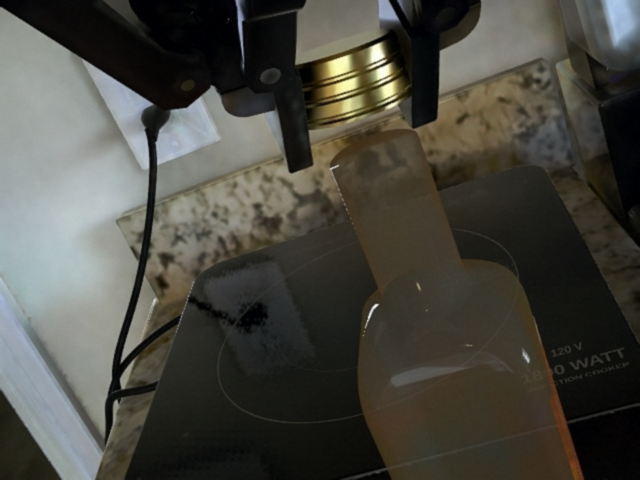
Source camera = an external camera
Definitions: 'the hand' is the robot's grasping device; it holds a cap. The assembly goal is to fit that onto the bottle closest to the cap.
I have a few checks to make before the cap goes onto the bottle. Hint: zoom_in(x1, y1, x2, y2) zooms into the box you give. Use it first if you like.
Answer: zoom_in(250, 0, 440, 190)
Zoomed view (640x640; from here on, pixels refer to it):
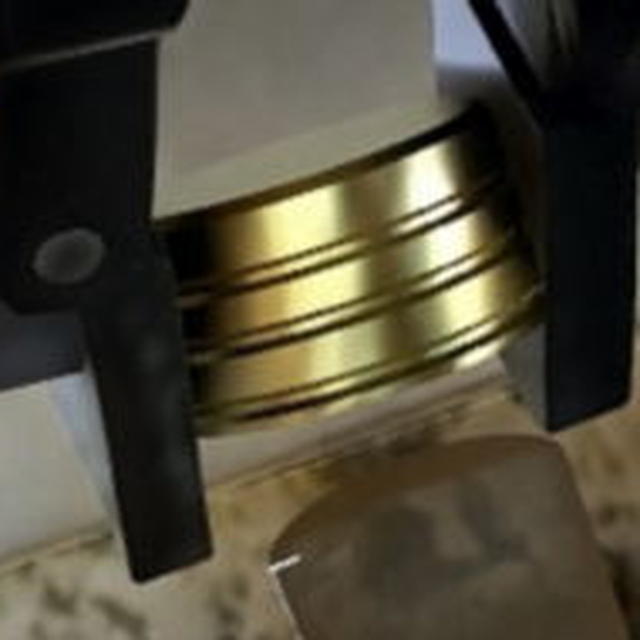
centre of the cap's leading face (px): (360, 366)
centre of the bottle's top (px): (417, 507)
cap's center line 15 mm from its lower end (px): (301, 177)
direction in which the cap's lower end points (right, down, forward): [0.31, 0.90, 0.32]
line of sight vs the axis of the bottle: 70 deg
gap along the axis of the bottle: 12.2 mm
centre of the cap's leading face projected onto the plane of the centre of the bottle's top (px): (412, 507)
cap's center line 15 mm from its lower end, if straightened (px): (292, 184)
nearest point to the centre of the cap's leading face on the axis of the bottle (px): (364, 366)
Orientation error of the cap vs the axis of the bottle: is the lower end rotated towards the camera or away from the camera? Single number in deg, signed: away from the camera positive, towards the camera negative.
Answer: -7
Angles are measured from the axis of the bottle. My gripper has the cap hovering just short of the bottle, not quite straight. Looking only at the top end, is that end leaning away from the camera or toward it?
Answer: Away from the camera.
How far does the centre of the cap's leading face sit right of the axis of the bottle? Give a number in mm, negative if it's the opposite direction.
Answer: -0.3
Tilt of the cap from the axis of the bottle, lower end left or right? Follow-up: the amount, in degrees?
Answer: left, 3 deg
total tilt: 7 deg
